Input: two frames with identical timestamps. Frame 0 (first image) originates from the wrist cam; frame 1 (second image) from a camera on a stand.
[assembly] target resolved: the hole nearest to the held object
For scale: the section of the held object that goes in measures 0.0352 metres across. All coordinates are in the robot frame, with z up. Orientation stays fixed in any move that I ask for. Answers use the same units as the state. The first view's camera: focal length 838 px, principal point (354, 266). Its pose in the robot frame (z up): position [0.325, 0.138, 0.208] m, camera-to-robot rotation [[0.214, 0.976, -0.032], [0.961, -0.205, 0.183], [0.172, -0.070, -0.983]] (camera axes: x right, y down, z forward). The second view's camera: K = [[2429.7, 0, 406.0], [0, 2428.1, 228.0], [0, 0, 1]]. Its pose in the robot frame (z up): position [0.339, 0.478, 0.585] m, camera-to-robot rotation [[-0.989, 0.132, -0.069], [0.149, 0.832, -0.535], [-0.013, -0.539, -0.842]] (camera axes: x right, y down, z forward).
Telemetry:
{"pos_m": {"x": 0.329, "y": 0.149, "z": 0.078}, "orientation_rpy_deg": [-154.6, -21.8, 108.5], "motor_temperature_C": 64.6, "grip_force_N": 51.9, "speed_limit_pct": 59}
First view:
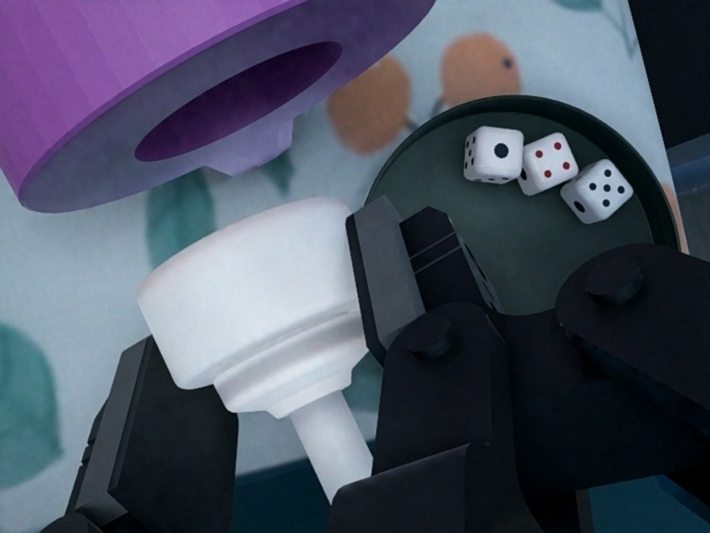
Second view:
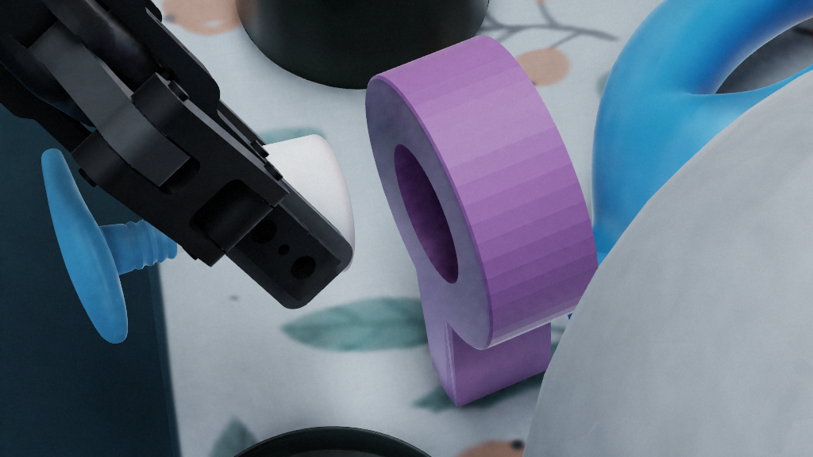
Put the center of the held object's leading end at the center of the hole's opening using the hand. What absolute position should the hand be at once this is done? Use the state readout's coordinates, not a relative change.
{"x": 0.306, "y": 0.154, "z": 0.074}
